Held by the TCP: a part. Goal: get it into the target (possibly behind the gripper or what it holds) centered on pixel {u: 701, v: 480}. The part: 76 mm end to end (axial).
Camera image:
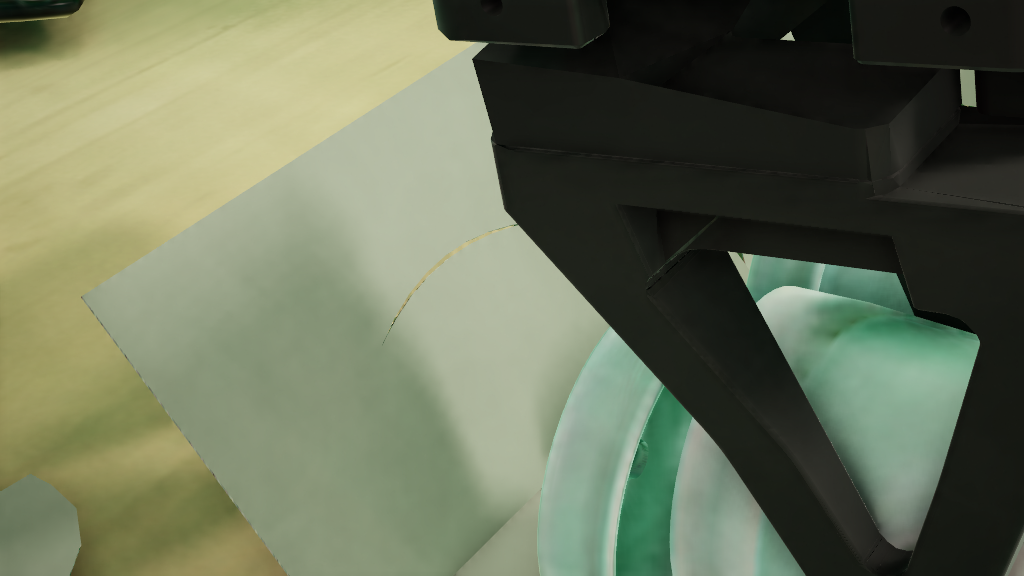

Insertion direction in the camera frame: [-0.83, -0.23, 0.50]
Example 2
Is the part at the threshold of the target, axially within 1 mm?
No
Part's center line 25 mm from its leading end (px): x=924, y=504
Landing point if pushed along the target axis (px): x=706, y=436
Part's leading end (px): x=751, y=450
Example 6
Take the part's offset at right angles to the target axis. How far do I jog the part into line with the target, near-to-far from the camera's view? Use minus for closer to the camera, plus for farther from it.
+3 mm
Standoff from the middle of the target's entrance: 7 mm
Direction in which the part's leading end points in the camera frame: [-0.83, -0.24, 0.50]
